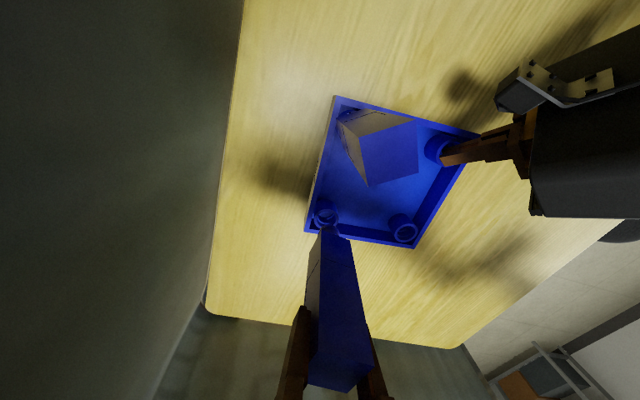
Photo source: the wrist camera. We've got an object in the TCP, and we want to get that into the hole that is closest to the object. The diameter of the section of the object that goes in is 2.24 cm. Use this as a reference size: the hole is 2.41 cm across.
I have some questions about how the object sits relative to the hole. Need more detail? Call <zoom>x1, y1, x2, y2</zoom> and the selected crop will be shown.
<zoom>250, 180, 400, 330</zoom>
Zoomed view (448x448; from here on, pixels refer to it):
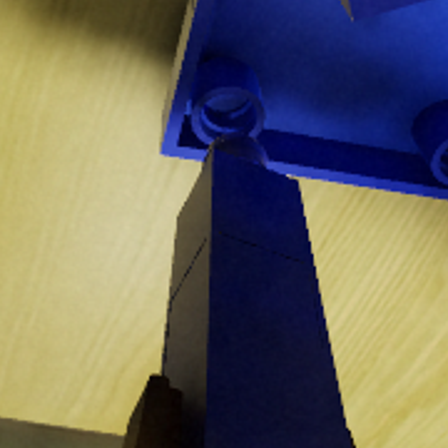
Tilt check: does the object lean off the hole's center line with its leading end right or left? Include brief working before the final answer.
Leading end at (235, 155)
50 mm back along its center line: (238, 256)
If it were straight, that would be at (250, 265)
The difference has a component of 10.3 px left
At about 3.54 px/mm, that's 10.3 / 3.54 = 2.9 mm
Its tail end leans asin(2.9 / 50) = 3° that way, so its leading end points right
Answer: Right
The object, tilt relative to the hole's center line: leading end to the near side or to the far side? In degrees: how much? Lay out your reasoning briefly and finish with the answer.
If it were straight, the object would be seen about 38° from end-on
It's seen about 34° from end-on
Its tail end leans 38 - 34 = 4° to the near side, so its leading end points to the far side
Answer: 4 degrees to the far side
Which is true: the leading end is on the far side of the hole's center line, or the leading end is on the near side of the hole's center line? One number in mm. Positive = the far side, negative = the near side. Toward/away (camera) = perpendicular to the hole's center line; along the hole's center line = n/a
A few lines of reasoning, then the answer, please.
Leading end at (235, 155), hole at (228, 118)
Gap along the axis ≈ 34.8 mm
Pushed straight in, it lands at (227, 102)
Its miss has a component of 16.0 px to the near side
Scale that way ≈ 1.99 px/mm
Offset = 16.0 / 1.99 = 8.0 mm
Answer: -8.0
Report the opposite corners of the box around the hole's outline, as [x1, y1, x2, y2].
[198, 93, 257, 142]
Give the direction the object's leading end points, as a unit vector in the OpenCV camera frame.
[0.02, -0.42, 0.91]
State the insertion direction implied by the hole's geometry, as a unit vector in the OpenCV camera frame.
[-0.05, -0.48, 0.88]
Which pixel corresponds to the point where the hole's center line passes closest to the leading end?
(235, 172)
